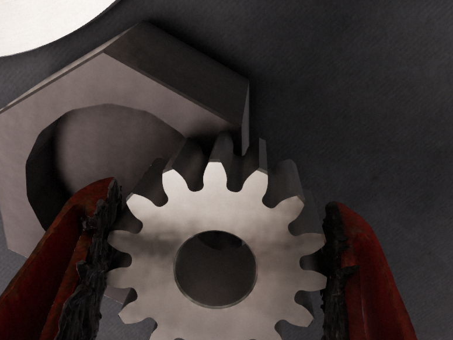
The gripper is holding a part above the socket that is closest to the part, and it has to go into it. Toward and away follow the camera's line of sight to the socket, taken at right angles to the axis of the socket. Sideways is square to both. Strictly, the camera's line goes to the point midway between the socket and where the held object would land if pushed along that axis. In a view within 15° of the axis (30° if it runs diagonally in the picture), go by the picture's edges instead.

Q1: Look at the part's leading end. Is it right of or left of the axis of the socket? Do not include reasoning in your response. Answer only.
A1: Right
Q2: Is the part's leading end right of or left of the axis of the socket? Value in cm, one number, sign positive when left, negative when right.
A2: -2.59
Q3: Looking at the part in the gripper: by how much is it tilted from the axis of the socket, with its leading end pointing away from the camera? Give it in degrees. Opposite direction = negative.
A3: 9
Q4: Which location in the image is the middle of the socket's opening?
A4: (116, 191)
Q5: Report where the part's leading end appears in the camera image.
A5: (224, 219)
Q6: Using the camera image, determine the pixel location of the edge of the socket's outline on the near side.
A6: (143, 110)
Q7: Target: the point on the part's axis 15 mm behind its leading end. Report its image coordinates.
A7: (219, 246)
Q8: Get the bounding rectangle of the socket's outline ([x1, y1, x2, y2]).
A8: [26, 104, 209, 268]
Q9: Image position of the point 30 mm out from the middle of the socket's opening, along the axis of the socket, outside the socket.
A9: (72, 268)
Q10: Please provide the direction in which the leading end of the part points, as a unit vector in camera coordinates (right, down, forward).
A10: [0.02, -0.20, 0.98]
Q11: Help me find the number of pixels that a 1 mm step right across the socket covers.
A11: 4.2
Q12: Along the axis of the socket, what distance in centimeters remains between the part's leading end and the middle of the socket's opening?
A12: 0.40 cm
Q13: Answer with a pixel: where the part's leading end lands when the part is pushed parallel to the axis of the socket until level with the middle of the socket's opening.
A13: (225, 210)
